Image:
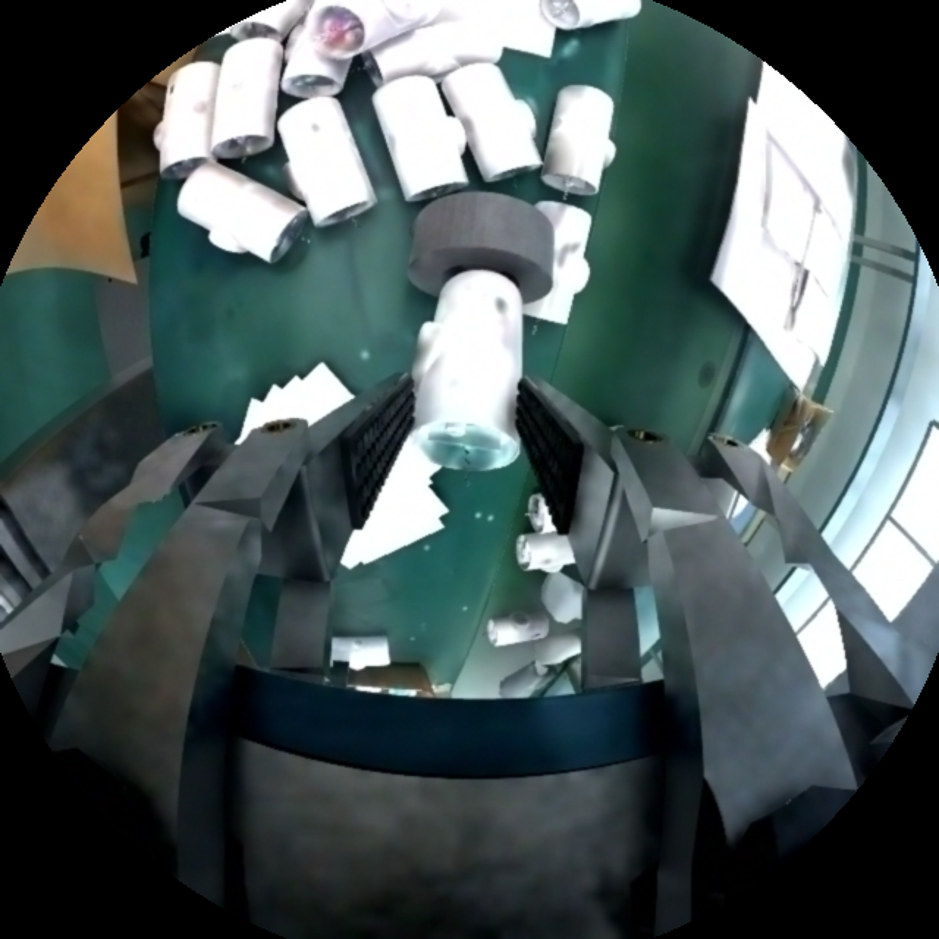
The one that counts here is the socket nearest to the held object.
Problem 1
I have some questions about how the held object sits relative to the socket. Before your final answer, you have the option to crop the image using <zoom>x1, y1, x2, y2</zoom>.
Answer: <zoom>300, 140, 710, 550</zoom>
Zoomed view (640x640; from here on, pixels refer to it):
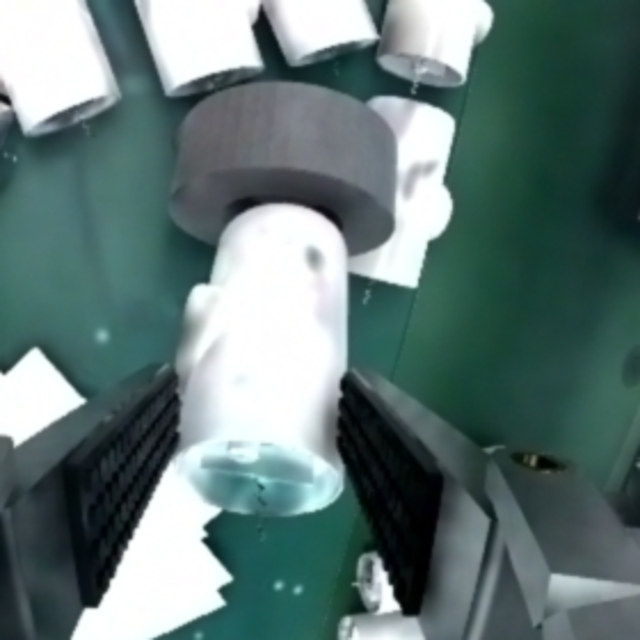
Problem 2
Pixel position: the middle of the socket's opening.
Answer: (281, 222)
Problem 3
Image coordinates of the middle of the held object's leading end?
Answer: (283, 250)
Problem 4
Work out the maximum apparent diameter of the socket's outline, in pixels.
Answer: 123
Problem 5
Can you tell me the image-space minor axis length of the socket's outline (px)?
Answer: 49
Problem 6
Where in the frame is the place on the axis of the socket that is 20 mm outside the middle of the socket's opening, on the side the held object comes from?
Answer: (276, 270)
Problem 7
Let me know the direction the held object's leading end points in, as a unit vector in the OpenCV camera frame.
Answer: [0.10, -0.92, 0.38]
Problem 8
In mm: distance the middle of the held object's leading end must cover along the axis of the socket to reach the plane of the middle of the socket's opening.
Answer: 14.5 mm
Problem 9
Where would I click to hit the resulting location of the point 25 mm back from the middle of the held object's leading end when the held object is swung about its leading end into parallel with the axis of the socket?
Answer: (277, 316)
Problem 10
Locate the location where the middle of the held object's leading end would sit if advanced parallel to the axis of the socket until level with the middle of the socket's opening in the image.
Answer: (287, 214)
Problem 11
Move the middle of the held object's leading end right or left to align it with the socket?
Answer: Left
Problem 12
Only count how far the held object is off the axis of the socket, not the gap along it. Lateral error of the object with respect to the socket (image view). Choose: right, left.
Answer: Right
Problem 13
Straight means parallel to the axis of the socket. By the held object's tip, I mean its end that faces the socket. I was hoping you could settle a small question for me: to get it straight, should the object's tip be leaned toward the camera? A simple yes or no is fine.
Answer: Yes
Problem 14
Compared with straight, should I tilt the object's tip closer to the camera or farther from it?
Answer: Closer to the camera.
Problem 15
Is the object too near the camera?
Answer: Yes
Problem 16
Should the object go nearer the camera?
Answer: No
